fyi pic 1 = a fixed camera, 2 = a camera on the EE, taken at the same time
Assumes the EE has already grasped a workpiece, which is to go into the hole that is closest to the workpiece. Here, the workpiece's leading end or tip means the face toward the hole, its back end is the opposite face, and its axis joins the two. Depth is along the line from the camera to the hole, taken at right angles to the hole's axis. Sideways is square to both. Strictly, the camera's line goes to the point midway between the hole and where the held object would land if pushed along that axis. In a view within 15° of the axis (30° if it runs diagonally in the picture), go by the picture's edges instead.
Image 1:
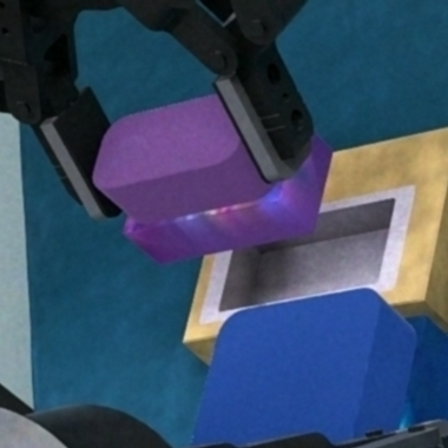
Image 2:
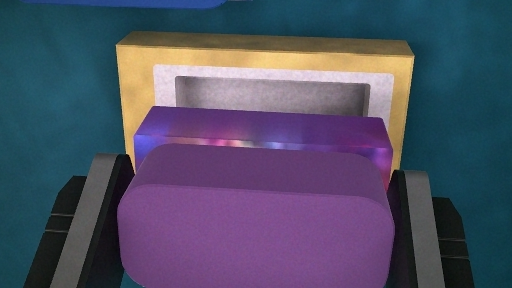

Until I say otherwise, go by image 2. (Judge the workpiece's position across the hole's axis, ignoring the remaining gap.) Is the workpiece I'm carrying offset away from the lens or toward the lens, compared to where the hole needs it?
It's offset toward the lens.
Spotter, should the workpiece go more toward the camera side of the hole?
No
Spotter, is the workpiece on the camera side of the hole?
Yes
